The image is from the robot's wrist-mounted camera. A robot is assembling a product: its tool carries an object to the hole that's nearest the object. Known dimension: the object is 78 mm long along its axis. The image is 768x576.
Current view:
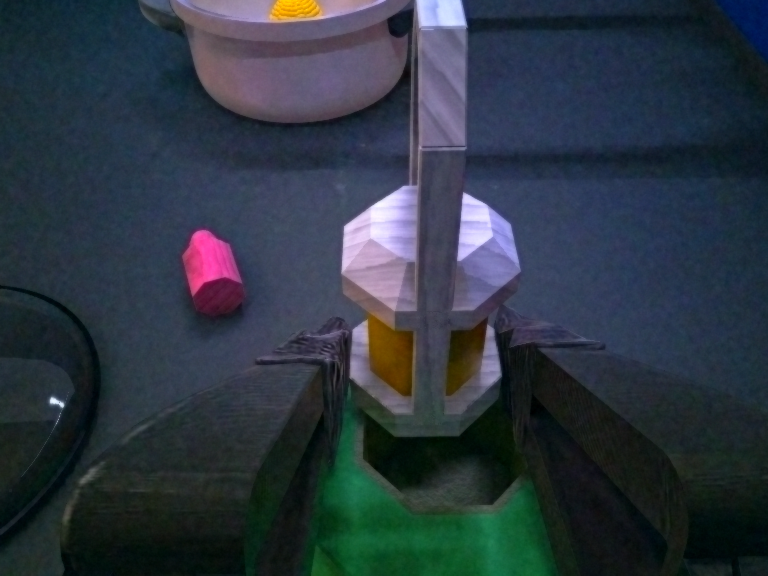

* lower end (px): [423, 376]
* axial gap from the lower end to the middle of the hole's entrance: 8 mm
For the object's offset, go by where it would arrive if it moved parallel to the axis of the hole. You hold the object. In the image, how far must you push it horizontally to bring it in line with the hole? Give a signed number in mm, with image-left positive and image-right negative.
-6 mm
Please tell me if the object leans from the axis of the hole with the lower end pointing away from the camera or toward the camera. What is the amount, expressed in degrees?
toward, 1°
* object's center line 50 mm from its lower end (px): [432, 181]
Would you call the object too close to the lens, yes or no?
No
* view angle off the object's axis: 38°
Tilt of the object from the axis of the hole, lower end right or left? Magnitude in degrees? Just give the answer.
0°
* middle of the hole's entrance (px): [447, 426]
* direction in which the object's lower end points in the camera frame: [0.01, 0.71, 0.70]
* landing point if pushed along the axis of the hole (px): [422, 399]
